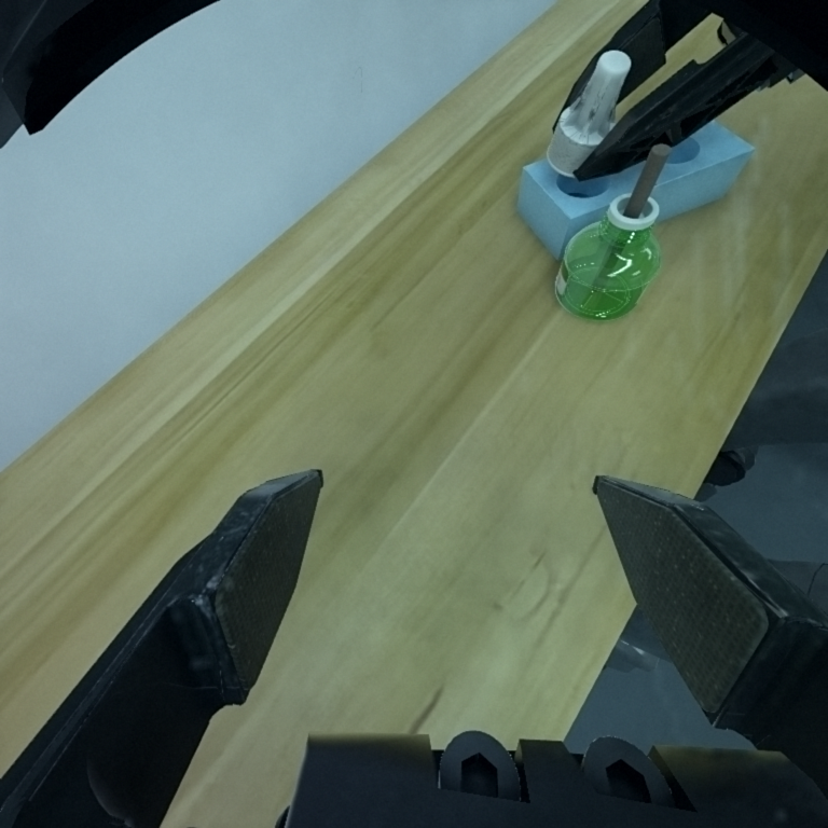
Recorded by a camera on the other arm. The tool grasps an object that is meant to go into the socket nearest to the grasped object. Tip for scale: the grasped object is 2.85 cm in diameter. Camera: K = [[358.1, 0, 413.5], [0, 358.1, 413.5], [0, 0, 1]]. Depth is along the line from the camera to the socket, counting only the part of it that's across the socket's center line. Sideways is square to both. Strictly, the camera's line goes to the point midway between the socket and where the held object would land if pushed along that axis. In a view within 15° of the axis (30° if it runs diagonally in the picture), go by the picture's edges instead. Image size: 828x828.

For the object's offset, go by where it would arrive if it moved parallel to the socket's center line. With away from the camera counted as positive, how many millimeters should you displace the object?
3.2 mm

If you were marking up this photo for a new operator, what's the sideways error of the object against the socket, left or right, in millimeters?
Left, 8.6 mm

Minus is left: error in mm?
-8.6 mm

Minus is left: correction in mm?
8.6 mm

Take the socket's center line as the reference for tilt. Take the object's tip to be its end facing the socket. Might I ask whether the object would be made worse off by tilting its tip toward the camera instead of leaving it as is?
No

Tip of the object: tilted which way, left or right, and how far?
9.2° to the left
